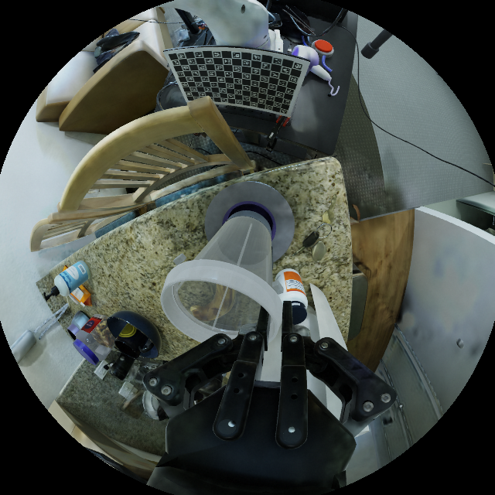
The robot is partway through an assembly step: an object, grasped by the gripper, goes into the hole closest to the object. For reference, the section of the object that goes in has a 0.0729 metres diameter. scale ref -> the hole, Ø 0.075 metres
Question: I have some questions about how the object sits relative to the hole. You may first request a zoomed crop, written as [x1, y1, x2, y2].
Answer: [140, 170, 360, 390]
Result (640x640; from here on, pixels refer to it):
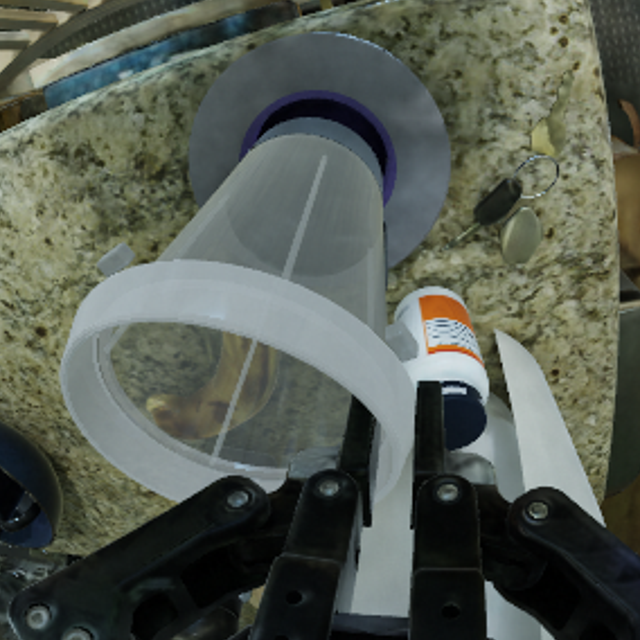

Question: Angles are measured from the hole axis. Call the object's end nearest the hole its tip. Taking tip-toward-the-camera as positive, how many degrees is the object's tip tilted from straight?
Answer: 10 degrees

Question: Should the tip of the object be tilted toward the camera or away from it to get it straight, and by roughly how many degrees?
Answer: Away from the camera, 10°

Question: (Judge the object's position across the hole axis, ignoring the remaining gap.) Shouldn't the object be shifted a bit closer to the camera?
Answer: Yes

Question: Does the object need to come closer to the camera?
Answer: Yes.

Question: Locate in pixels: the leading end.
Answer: [313, 181]

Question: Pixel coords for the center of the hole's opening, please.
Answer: [316, 169]

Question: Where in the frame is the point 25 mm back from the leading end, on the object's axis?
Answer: [305, 205]

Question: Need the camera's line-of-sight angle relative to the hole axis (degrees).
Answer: 17

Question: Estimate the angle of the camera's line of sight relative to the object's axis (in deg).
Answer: 28

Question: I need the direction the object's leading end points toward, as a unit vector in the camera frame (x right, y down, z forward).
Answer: [0.16, -0.52, 0.84]

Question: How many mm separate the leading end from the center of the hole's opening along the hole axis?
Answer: Hard to tell from this far: about 0 to 13 mm. A closer look would settle it.

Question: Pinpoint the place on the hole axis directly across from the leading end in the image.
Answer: [315, 173]

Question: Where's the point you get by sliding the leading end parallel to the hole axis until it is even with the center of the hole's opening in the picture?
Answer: [315, 176]

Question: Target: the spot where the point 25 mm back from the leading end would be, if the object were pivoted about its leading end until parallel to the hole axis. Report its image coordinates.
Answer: [308, 197]
